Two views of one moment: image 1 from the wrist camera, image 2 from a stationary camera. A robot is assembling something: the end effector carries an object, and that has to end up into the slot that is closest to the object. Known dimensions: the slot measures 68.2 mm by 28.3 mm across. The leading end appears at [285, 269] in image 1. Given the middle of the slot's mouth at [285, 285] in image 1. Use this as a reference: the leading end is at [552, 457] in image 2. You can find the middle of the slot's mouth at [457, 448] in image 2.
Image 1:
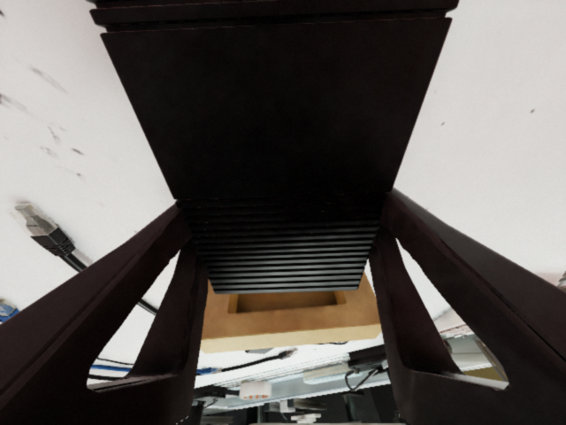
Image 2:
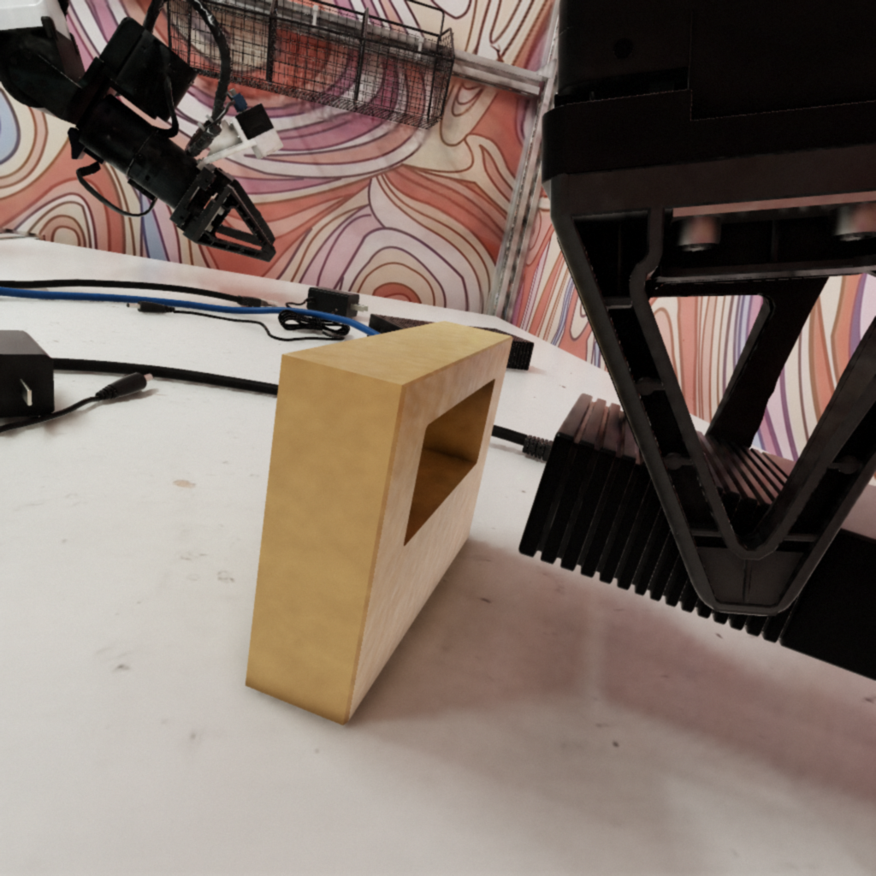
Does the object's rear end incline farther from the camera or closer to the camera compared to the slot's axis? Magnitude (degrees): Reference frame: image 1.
3° farther
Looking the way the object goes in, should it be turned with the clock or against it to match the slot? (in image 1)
Against it
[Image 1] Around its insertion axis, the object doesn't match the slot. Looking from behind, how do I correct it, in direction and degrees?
Counter-clockwise by 3°
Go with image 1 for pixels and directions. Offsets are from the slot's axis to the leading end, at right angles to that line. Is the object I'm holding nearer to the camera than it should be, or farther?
It's nearer than it should be.
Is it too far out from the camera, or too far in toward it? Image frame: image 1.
Too far in toward the camera, 4.5 mm.
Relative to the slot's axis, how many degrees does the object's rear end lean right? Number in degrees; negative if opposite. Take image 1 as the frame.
1
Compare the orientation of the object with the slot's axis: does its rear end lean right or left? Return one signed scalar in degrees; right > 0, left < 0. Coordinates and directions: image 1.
1
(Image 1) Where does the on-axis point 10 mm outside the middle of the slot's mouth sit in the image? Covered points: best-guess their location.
[285, 276]
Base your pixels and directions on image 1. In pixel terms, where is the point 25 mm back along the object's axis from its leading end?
[283, 234]
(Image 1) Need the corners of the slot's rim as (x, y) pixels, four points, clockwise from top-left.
[233, 269], [333, 262], [347, 304], [226, 314]
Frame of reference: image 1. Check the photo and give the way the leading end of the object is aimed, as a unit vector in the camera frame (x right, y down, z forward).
[0.03, 0.80, 0.60]
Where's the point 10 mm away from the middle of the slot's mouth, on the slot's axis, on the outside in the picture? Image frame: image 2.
[493, 458]
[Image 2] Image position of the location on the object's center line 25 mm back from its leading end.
[652, 490]
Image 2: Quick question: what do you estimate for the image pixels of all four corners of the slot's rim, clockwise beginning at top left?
[426, 425], [495, 377], [477, 462], [402, 548]
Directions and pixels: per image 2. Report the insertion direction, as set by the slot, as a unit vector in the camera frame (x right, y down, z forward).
[-0.94, -0.26, 0.23]
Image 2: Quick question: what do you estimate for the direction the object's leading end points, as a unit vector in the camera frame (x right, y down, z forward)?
[-0.92, -0.31, 0.23]
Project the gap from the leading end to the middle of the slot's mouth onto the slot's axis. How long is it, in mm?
24.3 mm
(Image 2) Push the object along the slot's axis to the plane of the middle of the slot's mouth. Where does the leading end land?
[460, 432]
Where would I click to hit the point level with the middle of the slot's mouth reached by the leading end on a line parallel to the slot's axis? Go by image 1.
[286, 292]
